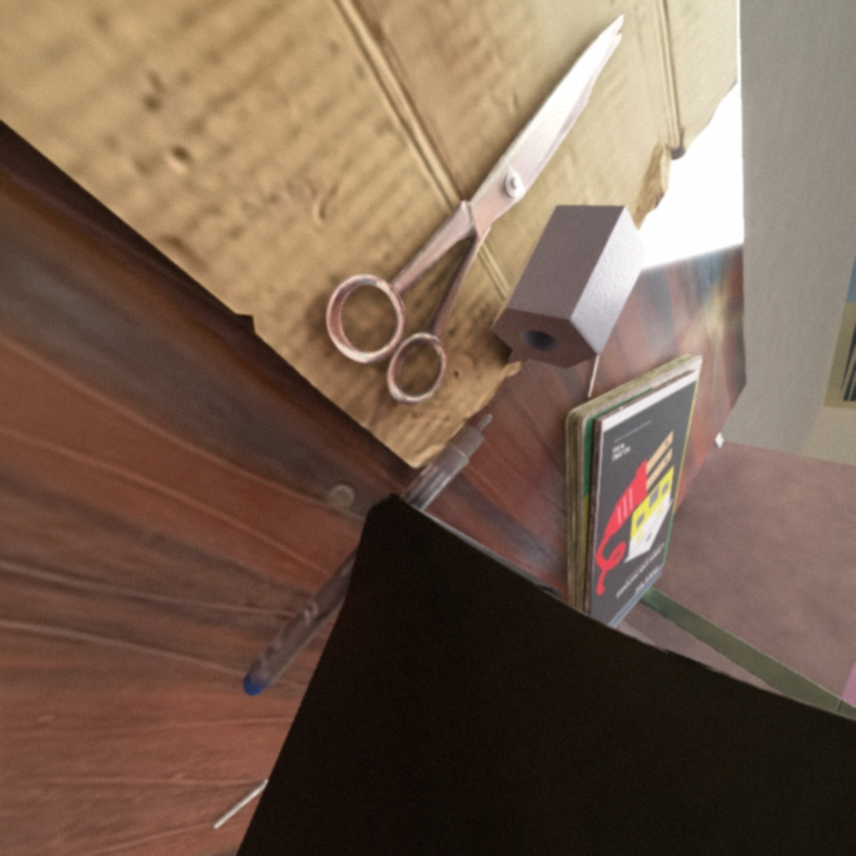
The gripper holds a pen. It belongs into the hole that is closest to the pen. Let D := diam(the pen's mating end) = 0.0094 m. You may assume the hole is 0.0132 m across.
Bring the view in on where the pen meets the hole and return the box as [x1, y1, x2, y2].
[350, 270, 590, 510]
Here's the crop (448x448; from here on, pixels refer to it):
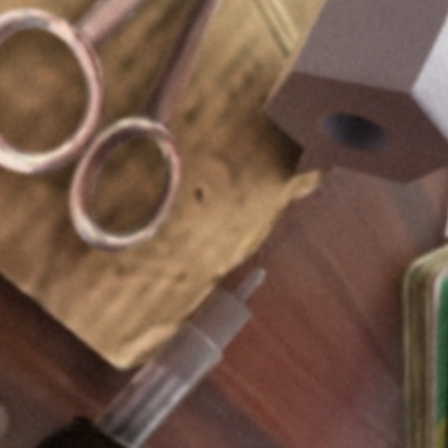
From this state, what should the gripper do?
Swing the pen's back end 15° right and 5° away from the camera, pivoting on its leading end. Move the pen 4.0 mm right. Then guide it straight in.
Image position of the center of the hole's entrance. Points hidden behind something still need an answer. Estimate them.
[354, 133]
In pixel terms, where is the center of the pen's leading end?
[262, 270]
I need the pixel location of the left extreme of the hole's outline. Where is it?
[320, 120]
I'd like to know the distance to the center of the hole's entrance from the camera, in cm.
10.9 cm
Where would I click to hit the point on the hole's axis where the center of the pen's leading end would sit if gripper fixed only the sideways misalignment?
[282, 279]
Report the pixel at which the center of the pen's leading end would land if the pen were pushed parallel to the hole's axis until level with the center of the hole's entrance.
[334, 124]
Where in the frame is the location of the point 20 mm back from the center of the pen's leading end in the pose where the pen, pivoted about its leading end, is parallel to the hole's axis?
[214, 367]
